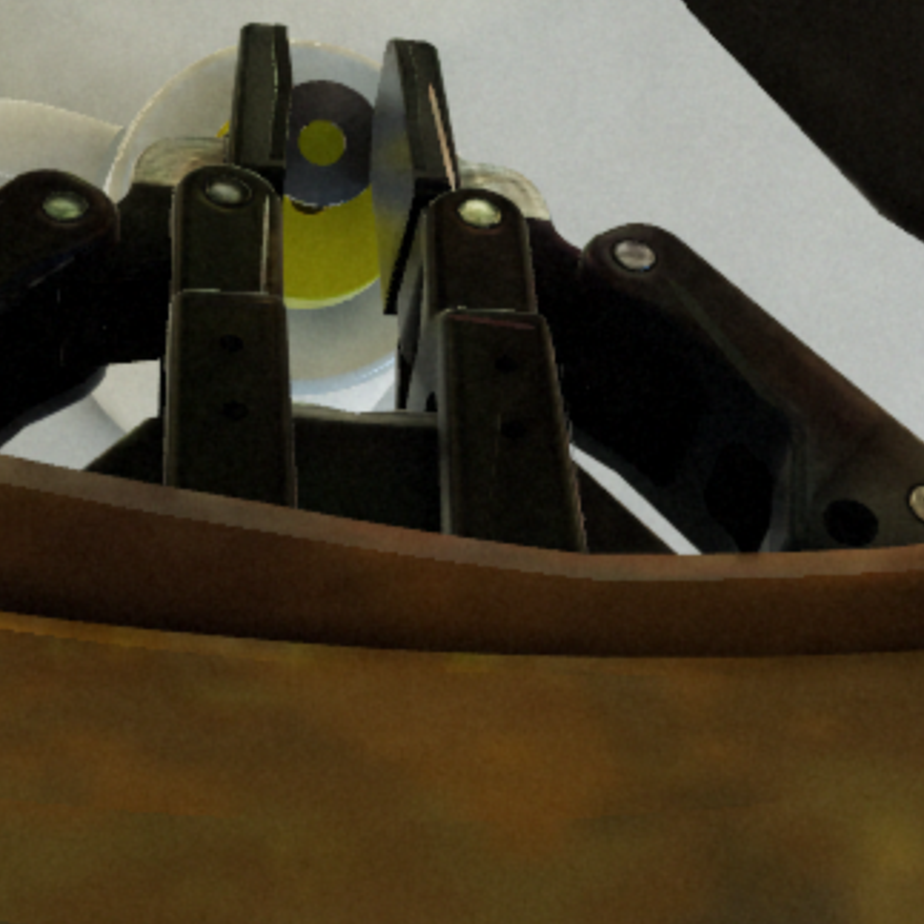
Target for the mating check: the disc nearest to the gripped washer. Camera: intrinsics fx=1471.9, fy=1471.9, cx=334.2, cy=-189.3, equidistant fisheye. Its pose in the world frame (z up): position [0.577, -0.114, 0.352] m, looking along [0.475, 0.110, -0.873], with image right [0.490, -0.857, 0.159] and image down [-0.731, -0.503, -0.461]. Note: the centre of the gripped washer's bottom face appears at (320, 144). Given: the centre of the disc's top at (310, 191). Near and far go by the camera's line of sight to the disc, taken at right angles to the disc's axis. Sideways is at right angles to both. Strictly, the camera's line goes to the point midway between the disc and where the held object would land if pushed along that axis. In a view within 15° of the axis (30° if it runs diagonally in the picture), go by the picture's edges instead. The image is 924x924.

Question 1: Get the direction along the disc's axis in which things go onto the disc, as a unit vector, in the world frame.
[0.00, 0.00, -1.00]
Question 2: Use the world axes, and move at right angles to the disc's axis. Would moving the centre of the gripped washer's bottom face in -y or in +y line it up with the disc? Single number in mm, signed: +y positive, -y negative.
-2.5
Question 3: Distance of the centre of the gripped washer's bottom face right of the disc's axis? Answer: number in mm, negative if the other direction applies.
-2.5
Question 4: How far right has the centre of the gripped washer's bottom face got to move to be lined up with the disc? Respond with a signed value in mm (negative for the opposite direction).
2.5
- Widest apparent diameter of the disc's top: 220 px
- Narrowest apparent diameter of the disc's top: 209 px
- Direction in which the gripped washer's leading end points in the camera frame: [-0.12, 0.40, 0.91]
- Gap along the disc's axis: 24.1 mm
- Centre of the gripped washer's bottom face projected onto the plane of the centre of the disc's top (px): (298, 181)
